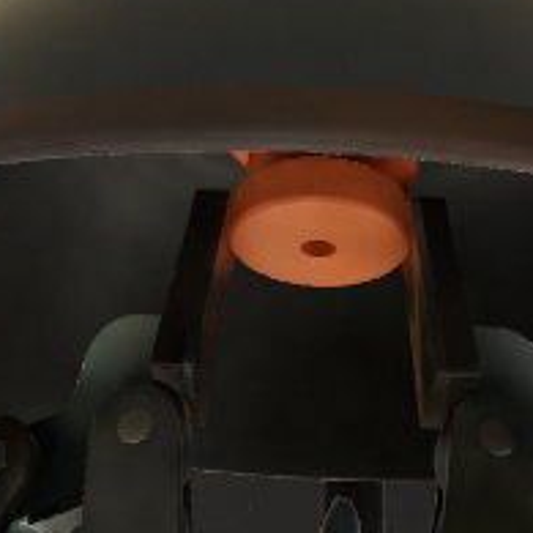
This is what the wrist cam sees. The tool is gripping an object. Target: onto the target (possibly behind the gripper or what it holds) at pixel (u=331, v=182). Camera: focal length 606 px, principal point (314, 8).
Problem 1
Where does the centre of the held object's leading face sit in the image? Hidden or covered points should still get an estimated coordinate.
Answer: (320, 203)
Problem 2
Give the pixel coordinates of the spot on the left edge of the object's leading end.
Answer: (234, 200)
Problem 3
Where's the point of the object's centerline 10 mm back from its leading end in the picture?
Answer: (318, 248)
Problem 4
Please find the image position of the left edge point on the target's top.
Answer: (246, 179)
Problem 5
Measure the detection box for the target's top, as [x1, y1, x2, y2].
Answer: [247, 135, 416, 220]
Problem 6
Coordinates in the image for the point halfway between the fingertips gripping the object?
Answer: (319, 209)
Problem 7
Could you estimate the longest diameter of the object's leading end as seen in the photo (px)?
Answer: 172
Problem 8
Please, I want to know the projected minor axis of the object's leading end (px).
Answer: 91
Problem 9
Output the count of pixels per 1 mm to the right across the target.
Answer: 4.6
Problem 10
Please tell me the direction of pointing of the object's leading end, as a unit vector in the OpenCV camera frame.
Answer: [0.04, -0.67, 0.74]
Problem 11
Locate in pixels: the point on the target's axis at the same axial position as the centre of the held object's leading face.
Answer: (331, 197)
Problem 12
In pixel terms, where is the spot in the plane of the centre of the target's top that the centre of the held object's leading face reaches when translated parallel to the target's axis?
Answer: (320, 187)
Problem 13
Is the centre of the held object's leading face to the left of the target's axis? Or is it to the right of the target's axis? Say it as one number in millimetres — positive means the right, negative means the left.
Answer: -2.3
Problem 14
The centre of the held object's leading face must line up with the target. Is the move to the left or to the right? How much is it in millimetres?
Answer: 2.3 mm right
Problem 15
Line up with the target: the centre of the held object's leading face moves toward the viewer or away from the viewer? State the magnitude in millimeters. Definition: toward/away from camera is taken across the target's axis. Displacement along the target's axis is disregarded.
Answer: 2.7 mm toward
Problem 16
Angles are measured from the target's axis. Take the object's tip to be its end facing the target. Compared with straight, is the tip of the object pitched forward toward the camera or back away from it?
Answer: The tip is pitched back away from the camera.
